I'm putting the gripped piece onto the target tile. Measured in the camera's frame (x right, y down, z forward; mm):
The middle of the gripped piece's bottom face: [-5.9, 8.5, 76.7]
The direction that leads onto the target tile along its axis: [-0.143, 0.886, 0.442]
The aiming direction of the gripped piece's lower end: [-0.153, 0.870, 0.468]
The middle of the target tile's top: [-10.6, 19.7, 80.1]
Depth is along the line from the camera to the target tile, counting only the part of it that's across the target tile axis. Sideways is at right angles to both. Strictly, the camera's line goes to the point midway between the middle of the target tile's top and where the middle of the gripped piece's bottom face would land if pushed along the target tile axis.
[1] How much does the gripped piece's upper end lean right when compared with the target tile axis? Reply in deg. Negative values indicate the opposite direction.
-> 1
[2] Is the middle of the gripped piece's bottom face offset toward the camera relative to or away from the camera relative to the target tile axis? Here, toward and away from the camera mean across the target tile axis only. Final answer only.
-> away
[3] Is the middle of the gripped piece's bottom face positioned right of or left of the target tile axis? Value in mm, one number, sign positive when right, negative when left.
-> 3.1
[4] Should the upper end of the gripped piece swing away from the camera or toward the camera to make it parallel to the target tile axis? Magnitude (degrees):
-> 2 degrees away
